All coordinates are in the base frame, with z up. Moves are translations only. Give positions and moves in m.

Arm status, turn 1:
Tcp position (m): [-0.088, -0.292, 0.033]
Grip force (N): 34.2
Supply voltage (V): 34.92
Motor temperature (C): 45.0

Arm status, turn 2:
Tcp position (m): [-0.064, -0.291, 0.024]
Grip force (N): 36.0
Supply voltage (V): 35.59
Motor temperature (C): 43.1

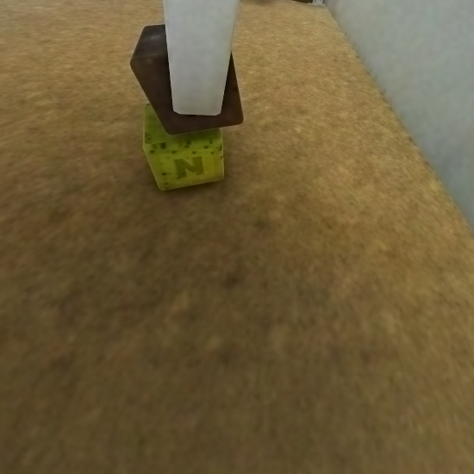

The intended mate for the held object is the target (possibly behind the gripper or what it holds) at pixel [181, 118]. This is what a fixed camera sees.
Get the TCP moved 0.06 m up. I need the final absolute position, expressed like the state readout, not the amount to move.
[-0.064, -0.291, 0.084]
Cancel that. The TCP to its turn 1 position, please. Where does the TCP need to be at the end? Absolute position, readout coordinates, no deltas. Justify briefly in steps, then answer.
Now at [-0.064, -0.291, 0.024]
Move by [-0.024, -0.001, 0.009]
x: -0.064 - 0.024 = -0.088
y: -0.291 - 0.001 = -0.292
z: 0.024 + 0.009 = 0.033
Answer: [-0.088, -0.292, 0.033]
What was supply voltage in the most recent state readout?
35.59 V
